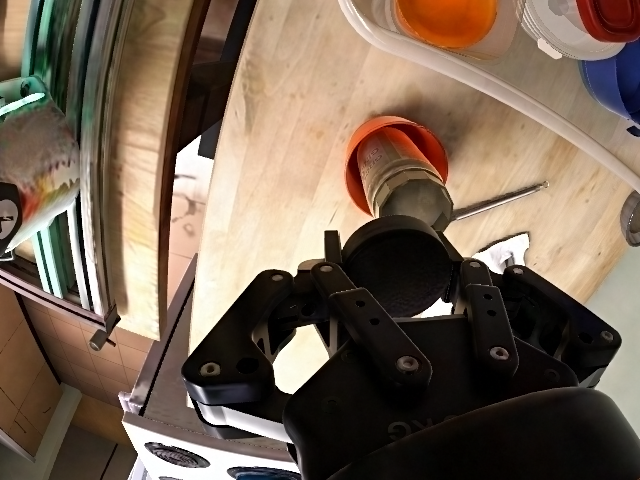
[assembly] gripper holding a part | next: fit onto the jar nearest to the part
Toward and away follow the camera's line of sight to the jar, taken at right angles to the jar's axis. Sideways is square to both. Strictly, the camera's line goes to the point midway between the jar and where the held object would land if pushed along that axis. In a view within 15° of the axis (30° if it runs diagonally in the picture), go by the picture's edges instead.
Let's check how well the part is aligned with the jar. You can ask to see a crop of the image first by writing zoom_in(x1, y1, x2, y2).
zoom_in(240, 90, 520, 370)
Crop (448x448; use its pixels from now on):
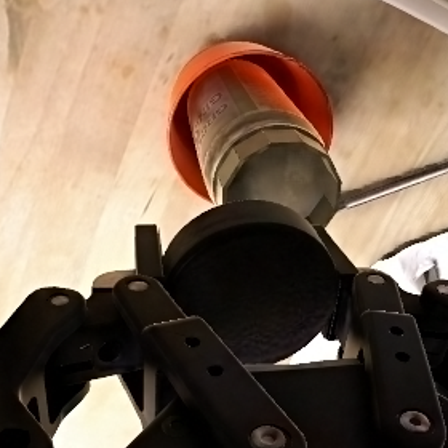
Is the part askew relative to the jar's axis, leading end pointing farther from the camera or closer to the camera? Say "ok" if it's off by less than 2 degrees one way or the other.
Farther
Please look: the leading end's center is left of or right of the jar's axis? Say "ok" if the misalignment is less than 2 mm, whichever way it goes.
Left
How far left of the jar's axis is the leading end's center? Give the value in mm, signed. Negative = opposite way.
21
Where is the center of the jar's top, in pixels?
[282, 199]
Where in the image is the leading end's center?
[242, 275]
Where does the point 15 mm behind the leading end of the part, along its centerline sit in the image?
[252, 306]
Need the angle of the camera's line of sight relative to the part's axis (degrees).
34.8 degrees
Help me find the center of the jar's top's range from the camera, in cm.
17.7 cm
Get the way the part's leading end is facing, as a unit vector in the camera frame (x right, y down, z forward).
[0.00, -0.48, 0.88]
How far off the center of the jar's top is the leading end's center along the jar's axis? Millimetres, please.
32 mm
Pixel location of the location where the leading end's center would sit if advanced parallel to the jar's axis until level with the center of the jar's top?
[225, 218]
